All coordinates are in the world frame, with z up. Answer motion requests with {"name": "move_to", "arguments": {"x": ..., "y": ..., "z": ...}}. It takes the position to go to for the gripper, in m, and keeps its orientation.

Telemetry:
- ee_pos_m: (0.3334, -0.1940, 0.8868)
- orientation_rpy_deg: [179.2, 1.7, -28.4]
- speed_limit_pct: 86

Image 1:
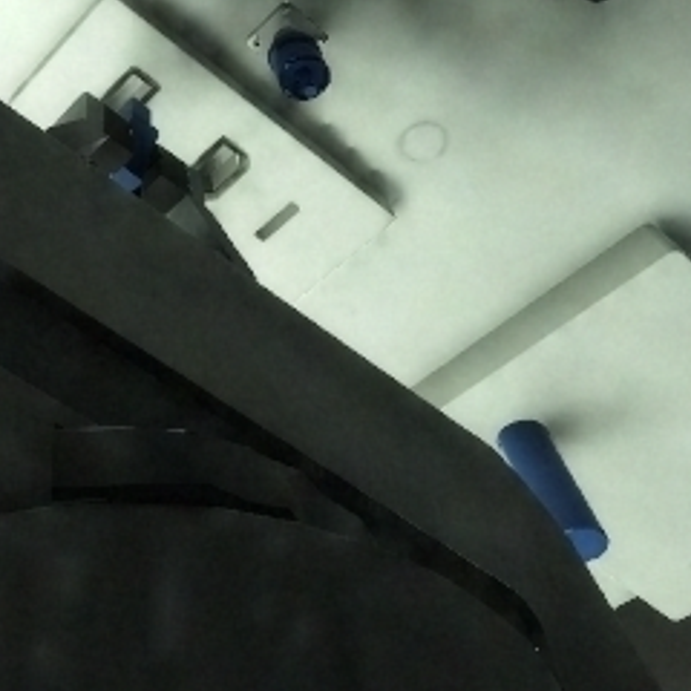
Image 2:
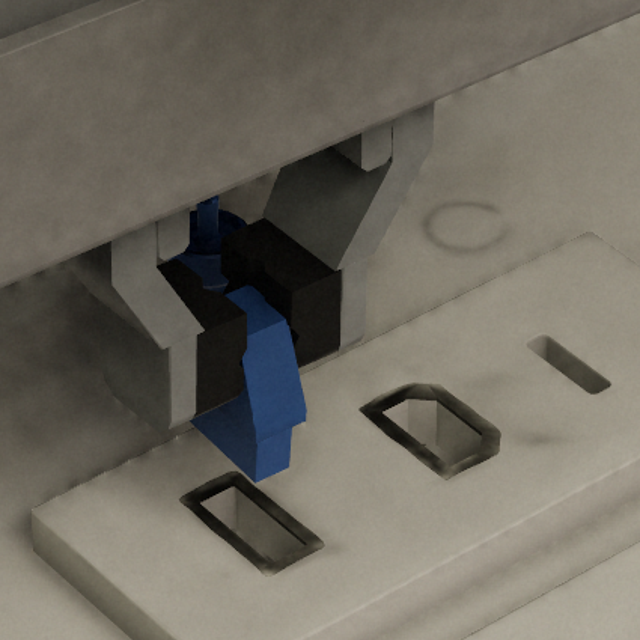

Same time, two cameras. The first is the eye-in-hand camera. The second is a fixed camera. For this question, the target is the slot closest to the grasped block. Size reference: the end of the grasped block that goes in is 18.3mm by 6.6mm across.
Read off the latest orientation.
[179.2, 1.7, -28.4]

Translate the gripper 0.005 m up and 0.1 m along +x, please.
{"name": "move_to", "arguments": {"x": 0.4334, "y": -0.1940, "z": 0.8918}}
